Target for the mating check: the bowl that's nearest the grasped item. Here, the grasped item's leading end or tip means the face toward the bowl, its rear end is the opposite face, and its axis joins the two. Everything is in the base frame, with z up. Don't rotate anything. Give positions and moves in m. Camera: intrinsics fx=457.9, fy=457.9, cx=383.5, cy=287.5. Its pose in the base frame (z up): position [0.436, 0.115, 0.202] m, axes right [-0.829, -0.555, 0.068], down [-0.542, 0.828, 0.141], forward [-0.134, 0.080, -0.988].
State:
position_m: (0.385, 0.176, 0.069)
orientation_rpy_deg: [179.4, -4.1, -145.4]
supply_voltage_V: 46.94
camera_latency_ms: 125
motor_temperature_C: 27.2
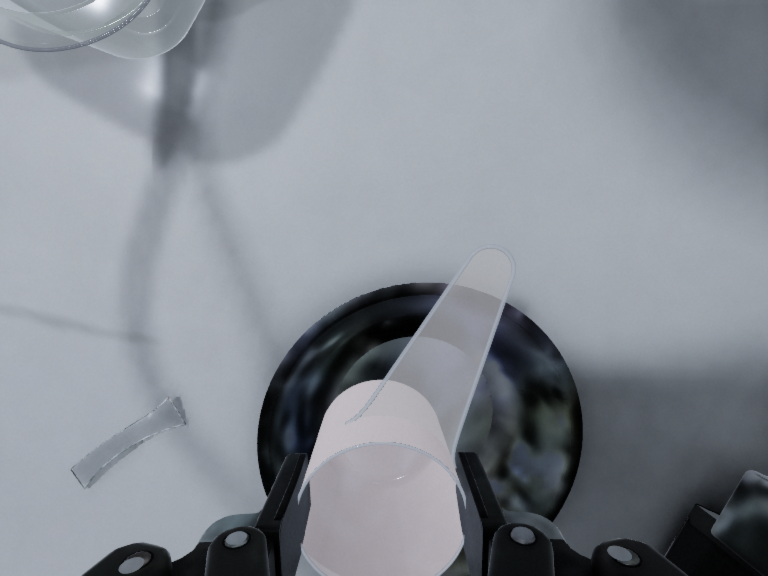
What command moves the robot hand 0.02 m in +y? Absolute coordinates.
(0.385, 0.196, 0.069)
